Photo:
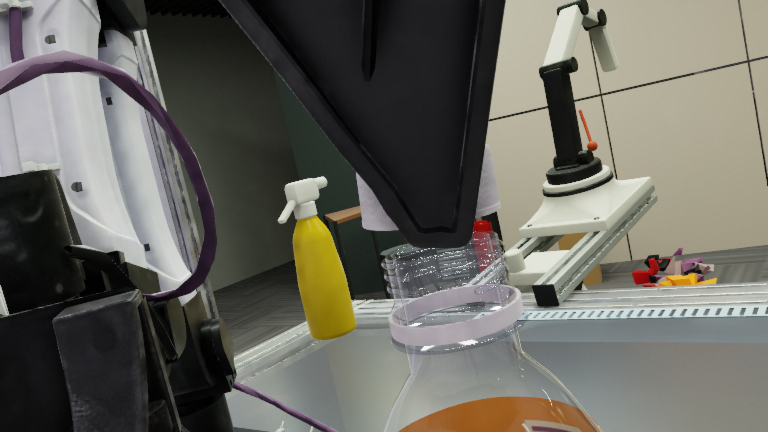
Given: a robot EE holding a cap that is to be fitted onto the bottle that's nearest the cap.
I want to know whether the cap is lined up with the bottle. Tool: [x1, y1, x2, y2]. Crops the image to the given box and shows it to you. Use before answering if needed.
[350, 140, 600, 390]
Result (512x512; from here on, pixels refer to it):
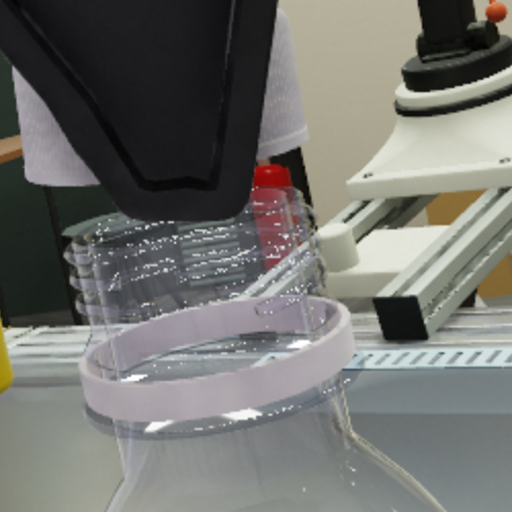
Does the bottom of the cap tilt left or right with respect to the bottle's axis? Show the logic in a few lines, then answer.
Bottom at (165, 156)
10 mm back along its center line: (152, 63)
If it were straight, that would be at (145, 65)
The difference has a component of 6.8 px right
At about 9.48 px/mm, that's 6.8 / 9.48 = 0.7 mm
Its tail end leans asin(0.7 / 10) = 4° that way, so its bottom points left
Final answer: Left
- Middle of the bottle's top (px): (180, 216)
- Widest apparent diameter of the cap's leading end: 286 px
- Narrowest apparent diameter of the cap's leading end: 38 px
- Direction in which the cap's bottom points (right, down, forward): [0.15, 0.98, 0.12]
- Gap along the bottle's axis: 6.6 mm
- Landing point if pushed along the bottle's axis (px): (178, 216)
